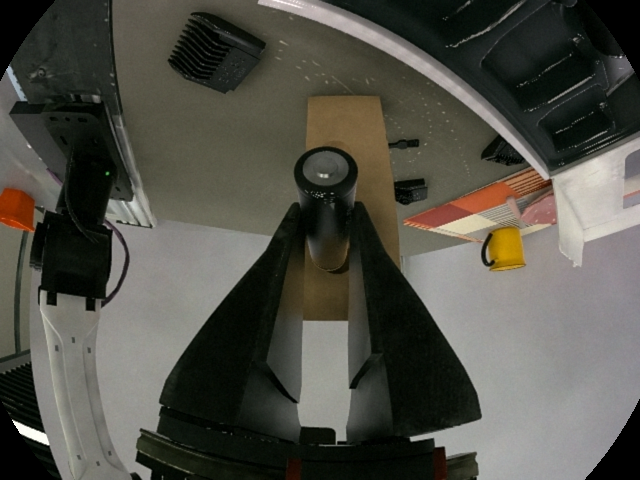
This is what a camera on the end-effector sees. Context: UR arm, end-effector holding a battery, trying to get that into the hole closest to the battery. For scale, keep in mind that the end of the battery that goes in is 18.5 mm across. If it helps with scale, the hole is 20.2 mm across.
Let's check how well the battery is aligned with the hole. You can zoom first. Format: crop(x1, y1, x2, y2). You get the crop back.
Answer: crop(250, 160, 390, 300)
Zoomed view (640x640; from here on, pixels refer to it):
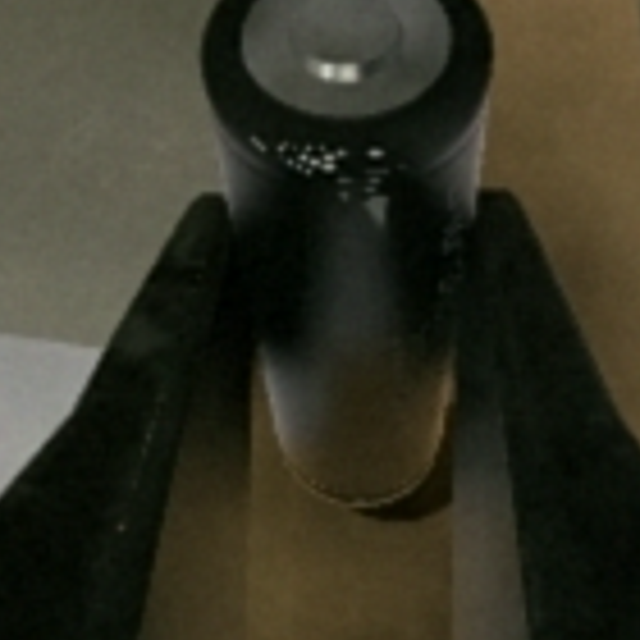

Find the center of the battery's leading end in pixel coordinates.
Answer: x=359, y=430

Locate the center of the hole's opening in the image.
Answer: x=397, y=435

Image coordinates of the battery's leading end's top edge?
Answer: x=359, y=356

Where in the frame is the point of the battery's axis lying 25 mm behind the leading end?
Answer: x=356, y=335

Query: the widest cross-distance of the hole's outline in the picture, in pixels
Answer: 174

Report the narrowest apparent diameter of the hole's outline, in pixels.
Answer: 171

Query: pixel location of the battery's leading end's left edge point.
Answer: x=278, y=430

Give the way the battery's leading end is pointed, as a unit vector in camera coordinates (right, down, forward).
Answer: [0.04, 0.40, 0.91]

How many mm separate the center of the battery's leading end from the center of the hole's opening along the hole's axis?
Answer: Hard to tell when looking along the axis: roughly 0 to 11 mm. A look from the side would help.

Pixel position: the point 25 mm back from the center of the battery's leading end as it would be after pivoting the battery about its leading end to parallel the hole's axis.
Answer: x=350, y=376

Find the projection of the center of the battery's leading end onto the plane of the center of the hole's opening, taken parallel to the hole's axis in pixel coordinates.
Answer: x=360, y=434

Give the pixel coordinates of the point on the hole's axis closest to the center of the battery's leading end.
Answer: x=397, y=431

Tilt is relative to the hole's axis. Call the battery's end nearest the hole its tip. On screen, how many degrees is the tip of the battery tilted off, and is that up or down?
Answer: 9°, down

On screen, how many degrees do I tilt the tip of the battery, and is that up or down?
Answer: 9°, up

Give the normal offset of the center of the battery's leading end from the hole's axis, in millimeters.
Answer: 4

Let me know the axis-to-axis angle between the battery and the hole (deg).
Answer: 9
